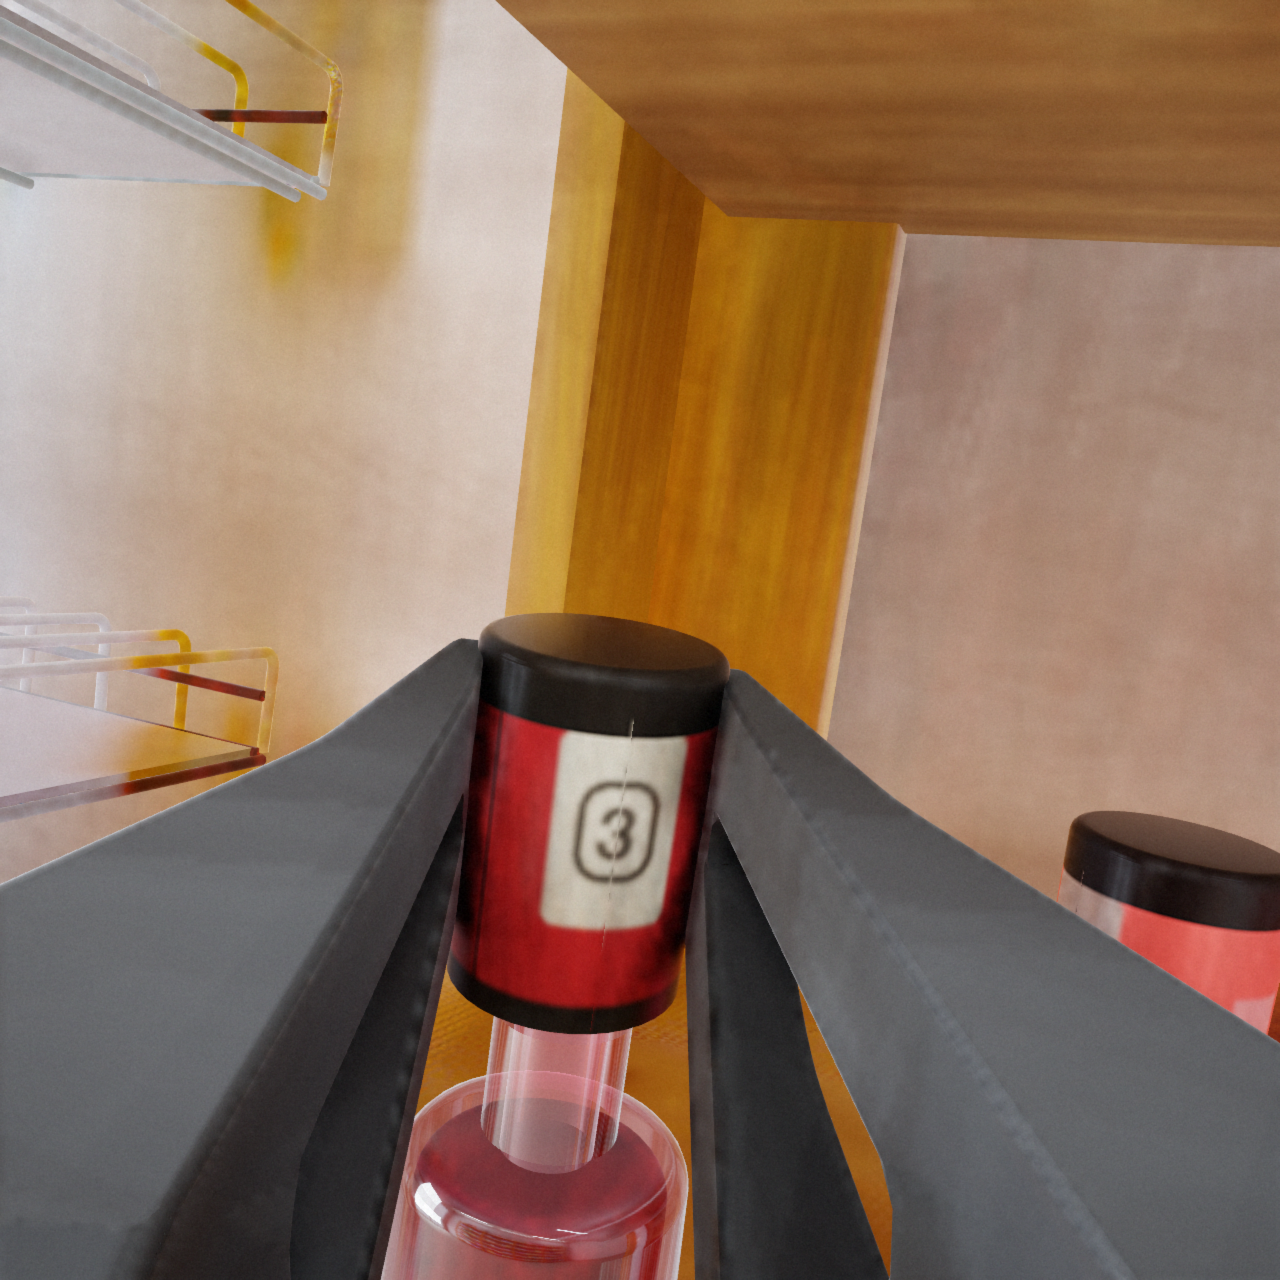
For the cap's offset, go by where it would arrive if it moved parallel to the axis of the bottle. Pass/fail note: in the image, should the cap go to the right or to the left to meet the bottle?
To the right

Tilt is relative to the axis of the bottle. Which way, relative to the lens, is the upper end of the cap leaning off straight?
Toward the lens

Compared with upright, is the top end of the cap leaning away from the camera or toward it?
toward
